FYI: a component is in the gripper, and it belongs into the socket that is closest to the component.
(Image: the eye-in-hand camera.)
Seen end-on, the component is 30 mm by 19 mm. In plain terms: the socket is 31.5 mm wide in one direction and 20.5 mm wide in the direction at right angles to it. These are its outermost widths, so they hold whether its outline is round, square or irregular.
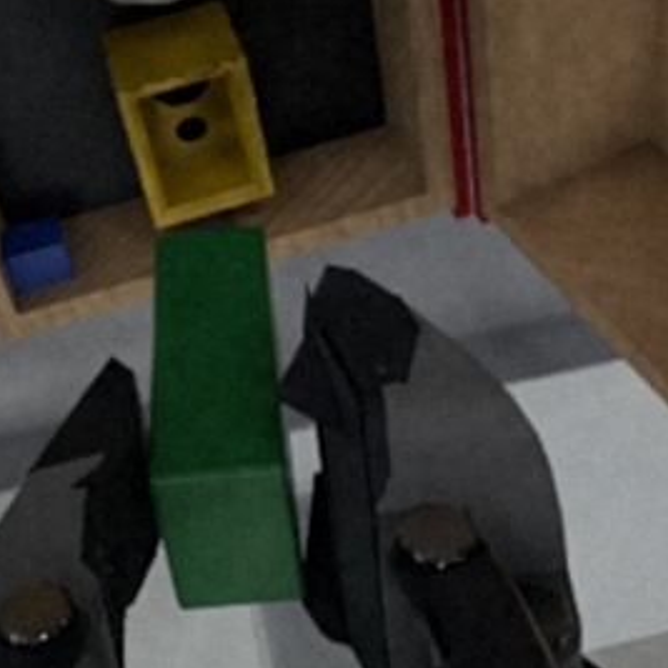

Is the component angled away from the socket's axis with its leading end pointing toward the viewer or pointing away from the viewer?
away
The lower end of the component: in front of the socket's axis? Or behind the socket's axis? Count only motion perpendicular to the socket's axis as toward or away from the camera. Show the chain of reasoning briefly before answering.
Leading end at [217, 261], socket at [199, 147]
Gap along the axis ≈ 34.4 mm
Pushed straight in, it lands at [181, 146]
Its miss has a component of 5.9 px toward the viewer
Scale that way ≈ 3.7 px/mm
Offset = 5.9 / 3.7 = 1.6 mm
So: in front
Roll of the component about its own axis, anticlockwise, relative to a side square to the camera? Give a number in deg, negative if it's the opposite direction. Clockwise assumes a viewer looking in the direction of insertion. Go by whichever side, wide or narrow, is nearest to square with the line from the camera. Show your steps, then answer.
Across its leading end, its midline runs from [190, 264] to [245, 258]
Square to the camera, that would run from [190, 262] to [245, 261]
So it's rolled about 6° anticlockwise
So: 6
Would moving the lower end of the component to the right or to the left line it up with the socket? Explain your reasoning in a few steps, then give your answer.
Leading end at [217, 261], socket at [199, 147]
Gap along the axis ≈ 34.4 mm
Pushed straight in, it lands at [181, 146]
Its miss has a component of 16.7 px to the left
Scale that way ≈ 4.79 px/mm
Offset = 16.7 / 4.79 = 3.5 mm
So: right
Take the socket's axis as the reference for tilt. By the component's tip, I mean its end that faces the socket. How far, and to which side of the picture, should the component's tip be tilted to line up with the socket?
10° to the left
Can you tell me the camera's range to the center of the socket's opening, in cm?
23.2 cm
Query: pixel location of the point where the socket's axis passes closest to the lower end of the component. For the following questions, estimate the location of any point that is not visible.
[237, 261]
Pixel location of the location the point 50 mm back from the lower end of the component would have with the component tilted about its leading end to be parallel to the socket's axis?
[293, 503]
